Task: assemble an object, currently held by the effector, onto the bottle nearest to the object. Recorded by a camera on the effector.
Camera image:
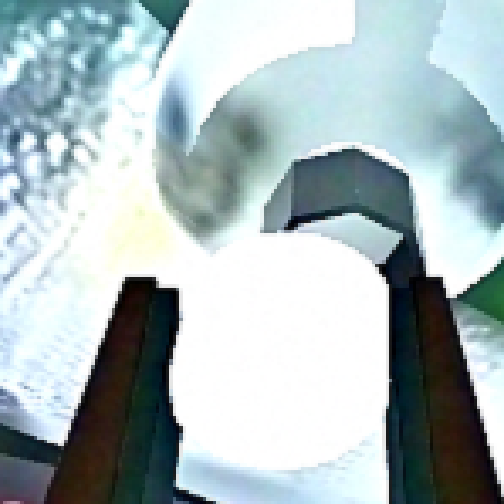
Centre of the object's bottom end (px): [288, 309]
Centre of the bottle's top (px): [345, 274]
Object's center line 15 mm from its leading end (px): [285, 391]
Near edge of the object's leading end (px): [288, 231]
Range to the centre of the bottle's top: 15.2 cm
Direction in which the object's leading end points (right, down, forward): [0.07, -0.57, 0.82]
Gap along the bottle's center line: 2.7 mm
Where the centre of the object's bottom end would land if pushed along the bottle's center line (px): [289, 297]
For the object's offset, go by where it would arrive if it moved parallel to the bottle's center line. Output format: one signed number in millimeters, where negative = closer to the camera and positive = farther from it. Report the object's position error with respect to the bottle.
4.0
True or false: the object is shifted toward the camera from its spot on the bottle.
False
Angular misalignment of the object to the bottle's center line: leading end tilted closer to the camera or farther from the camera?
Closer
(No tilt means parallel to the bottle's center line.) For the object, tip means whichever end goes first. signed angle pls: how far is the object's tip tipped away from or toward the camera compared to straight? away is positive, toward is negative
-7°
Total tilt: 7°
